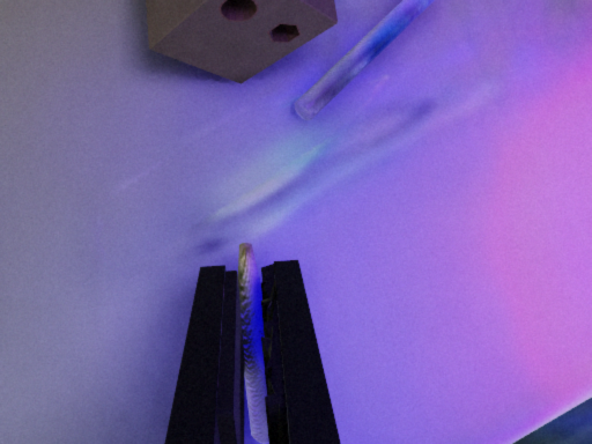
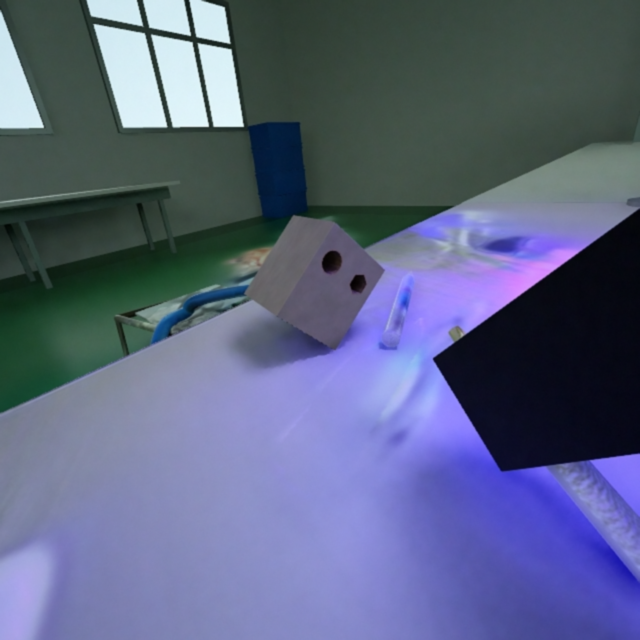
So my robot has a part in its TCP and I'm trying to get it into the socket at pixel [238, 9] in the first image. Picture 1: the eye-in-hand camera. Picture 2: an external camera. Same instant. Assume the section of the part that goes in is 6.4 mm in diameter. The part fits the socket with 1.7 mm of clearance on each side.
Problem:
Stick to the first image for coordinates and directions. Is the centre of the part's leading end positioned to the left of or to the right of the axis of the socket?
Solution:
left
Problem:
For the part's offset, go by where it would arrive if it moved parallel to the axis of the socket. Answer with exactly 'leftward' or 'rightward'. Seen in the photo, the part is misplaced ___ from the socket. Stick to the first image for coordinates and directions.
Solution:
leftward
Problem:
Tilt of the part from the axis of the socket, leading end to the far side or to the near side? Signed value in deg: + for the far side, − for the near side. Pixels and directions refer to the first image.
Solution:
-33
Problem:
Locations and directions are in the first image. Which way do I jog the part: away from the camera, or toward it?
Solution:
toward
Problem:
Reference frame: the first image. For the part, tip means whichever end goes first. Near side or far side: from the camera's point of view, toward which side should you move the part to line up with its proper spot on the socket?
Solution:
Near side
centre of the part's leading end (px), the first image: (245, 242)
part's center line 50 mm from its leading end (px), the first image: (260, 400)
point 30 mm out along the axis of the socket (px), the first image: (250, 109)
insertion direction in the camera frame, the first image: [-0.12, -0.97, 0.21]
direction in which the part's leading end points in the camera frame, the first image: [-0.06, -0.94, -0.35]
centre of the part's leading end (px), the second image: (452, 328)
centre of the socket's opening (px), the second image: (332, 262)
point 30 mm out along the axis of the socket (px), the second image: (380, 278)
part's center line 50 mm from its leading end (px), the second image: (607, 513)
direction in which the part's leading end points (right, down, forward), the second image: [-0.48, -0.76, 0.44]
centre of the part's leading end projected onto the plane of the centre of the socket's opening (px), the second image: (322, 276)
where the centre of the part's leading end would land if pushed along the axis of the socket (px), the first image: (222, 21)
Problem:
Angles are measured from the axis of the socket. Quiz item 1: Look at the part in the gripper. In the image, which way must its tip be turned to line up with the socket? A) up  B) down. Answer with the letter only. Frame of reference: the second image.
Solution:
B
